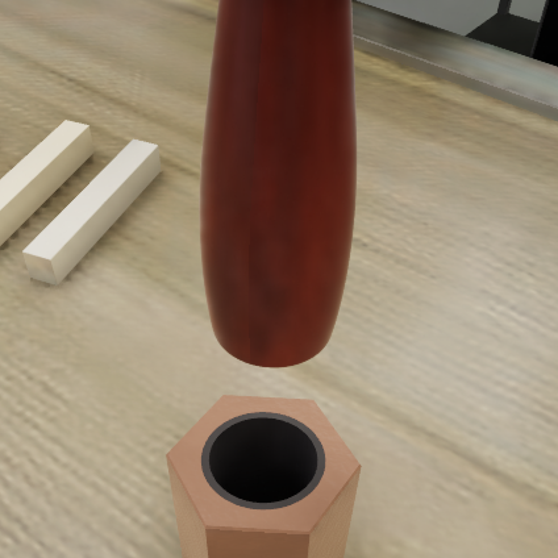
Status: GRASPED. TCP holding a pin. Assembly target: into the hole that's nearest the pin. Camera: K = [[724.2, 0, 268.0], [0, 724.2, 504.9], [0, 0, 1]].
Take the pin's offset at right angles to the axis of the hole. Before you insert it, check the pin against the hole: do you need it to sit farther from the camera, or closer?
Farther

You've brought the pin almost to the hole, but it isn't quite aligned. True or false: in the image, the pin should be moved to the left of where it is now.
True

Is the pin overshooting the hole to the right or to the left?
right
